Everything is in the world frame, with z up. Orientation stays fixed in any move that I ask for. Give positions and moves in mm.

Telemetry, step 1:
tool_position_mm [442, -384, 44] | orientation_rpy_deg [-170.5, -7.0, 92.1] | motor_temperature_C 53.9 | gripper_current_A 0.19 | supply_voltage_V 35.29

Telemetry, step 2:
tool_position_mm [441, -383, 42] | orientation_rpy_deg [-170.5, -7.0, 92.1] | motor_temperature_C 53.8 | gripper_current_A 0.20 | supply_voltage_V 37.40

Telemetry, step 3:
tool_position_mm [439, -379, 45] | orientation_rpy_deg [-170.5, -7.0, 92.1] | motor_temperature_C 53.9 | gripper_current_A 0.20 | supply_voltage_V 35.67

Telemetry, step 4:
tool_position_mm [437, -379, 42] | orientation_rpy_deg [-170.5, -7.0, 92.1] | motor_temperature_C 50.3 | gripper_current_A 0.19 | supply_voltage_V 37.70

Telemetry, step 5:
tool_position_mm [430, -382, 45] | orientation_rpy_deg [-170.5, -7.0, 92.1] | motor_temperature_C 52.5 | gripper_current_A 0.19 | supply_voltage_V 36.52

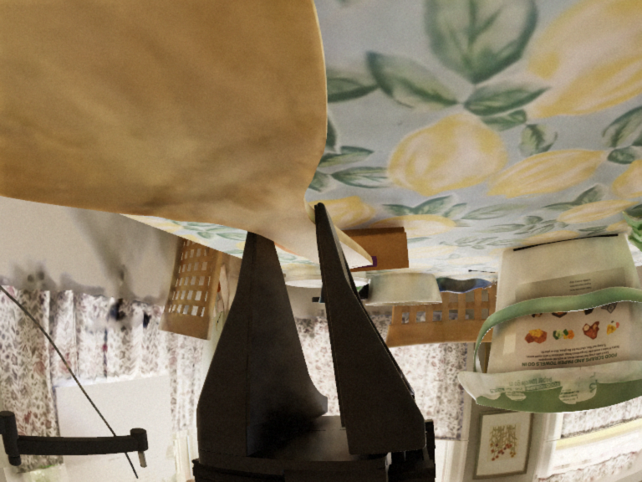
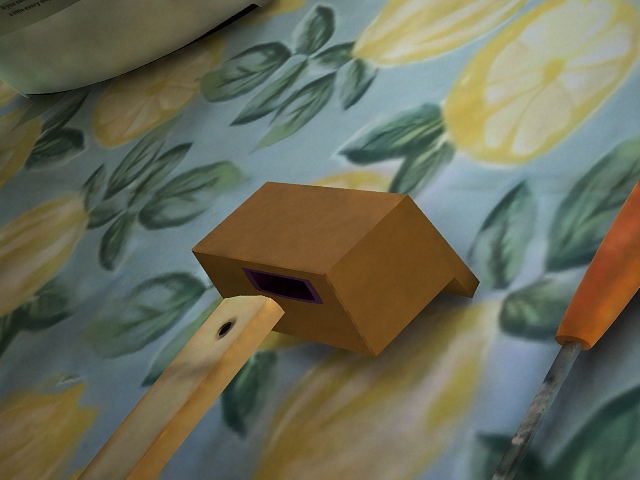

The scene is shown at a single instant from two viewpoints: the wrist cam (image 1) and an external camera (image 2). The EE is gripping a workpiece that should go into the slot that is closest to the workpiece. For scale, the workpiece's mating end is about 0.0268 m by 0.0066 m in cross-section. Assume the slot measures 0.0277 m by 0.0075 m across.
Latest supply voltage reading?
36.52 V
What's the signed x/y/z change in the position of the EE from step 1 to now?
[-12, 2, 1]
